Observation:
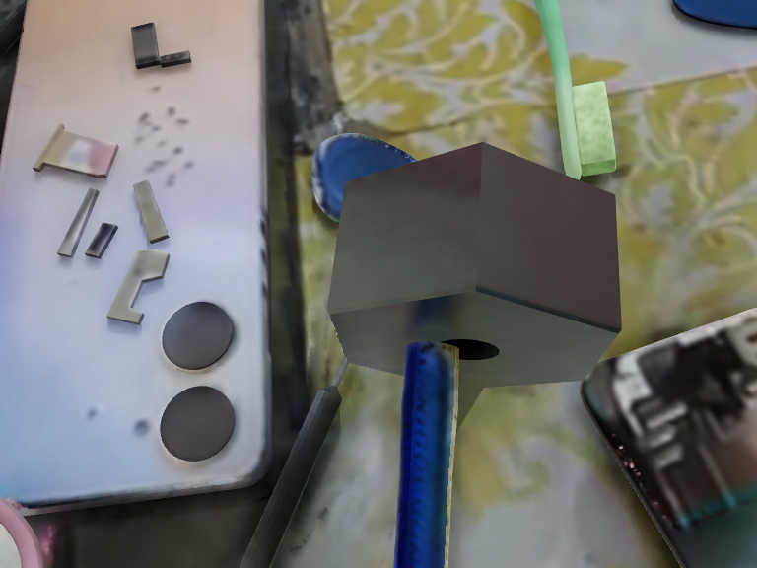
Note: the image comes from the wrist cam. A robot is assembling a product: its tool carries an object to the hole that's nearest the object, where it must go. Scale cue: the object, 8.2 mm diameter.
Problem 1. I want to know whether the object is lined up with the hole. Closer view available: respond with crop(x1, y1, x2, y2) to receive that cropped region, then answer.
crop(320, 270, 590, 540)
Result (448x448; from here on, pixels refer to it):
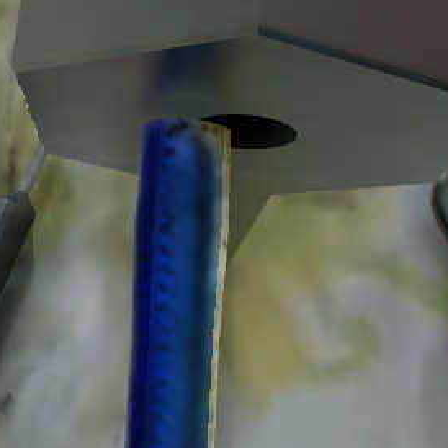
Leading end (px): x=186, y=129
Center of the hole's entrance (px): x=242, y=132
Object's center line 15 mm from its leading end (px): x=176, y=299
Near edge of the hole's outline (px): x=245, y=114
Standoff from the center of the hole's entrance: 1.3 mm
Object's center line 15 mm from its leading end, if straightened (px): x=174, y=297
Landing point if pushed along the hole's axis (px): x=187, y=115
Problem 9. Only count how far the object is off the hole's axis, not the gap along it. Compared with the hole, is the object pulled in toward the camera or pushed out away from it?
Pulled in
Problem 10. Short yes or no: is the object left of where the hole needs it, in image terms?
Yes
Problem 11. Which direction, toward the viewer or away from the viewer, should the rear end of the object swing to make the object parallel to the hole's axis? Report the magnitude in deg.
5° toward
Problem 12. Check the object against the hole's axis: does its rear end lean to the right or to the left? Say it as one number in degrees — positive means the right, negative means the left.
1
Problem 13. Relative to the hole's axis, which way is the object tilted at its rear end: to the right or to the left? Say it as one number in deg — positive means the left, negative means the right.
-1
